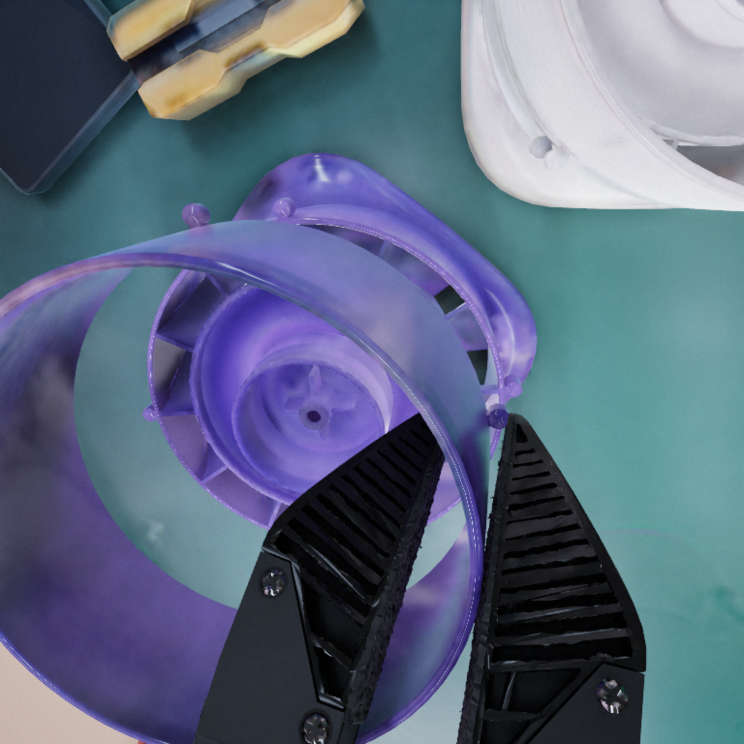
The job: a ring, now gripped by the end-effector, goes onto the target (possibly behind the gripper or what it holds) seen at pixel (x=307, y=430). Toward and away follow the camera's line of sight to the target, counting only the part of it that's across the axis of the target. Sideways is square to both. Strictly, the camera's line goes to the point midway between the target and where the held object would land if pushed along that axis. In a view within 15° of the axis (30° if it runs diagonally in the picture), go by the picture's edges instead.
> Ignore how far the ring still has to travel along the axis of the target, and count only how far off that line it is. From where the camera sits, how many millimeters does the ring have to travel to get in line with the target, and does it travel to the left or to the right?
8 mm, to the right

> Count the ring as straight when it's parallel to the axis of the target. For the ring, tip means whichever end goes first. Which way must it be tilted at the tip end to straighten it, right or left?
left

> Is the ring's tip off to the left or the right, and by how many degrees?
The right, 4°

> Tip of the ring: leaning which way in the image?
Right

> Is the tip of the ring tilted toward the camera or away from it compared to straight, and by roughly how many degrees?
Away from the camera, 6°

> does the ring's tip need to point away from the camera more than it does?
no
